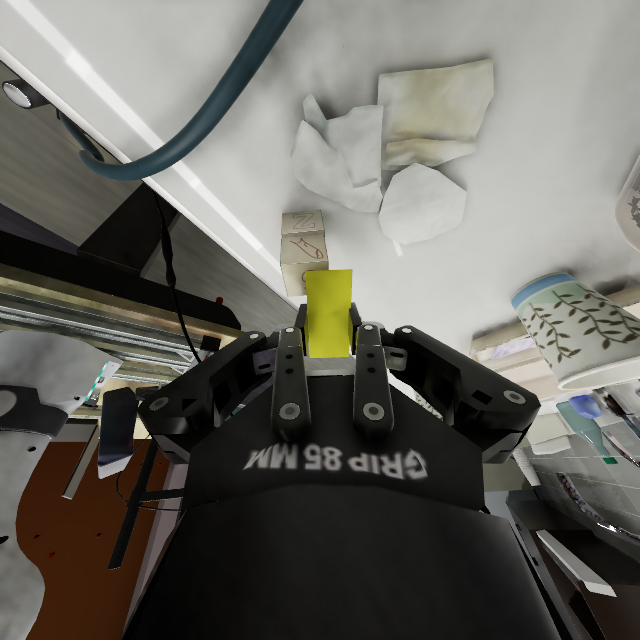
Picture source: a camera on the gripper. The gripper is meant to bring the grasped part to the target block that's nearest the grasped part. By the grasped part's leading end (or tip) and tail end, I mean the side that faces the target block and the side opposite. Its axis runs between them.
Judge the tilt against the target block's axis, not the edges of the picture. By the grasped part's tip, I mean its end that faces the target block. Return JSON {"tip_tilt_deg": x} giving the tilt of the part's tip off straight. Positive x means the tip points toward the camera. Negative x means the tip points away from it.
{"tip_tilt_deg": -6}
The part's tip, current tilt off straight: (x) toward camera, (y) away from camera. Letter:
y
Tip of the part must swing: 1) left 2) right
1
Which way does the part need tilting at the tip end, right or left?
Left
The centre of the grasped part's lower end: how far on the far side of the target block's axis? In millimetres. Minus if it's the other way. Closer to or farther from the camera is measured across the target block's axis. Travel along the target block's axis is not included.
20.0
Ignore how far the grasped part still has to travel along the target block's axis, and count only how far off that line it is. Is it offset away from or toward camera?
Away
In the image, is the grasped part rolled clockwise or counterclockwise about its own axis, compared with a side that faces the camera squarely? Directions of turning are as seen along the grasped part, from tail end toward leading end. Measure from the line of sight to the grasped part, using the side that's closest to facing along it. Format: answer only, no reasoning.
clockwise
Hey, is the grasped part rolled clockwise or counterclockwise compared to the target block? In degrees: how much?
1° clockwise
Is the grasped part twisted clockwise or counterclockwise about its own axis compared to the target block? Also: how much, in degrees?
1° clockwise
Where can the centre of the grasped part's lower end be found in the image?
[328, 305]
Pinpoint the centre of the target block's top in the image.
[306, 280]
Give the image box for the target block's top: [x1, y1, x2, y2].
[279, 260, 329, 297]
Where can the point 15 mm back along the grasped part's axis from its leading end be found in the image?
[329, 320]
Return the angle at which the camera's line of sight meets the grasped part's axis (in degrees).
43
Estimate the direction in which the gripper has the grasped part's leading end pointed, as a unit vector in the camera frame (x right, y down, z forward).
[-0.01, -0.74, 0.68]
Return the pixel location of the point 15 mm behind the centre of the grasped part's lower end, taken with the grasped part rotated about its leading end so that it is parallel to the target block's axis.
[330, 321]
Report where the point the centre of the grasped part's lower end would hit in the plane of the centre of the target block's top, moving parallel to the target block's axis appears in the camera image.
[327, 298]
